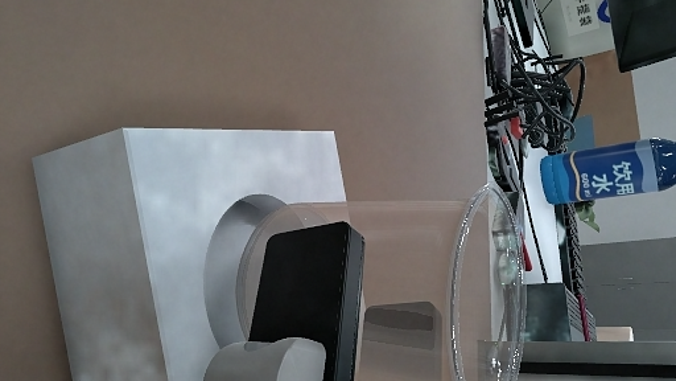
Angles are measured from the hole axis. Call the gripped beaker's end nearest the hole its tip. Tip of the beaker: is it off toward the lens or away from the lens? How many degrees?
Away from the lens, 3°
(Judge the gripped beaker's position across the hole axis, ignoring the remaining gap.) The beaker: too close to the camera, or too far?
Too far
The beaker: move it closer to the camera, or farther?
Closer
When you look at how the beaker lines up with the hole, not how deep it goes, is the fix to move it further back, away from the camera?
No
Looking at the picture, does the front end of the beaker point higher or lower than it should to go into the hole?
higher
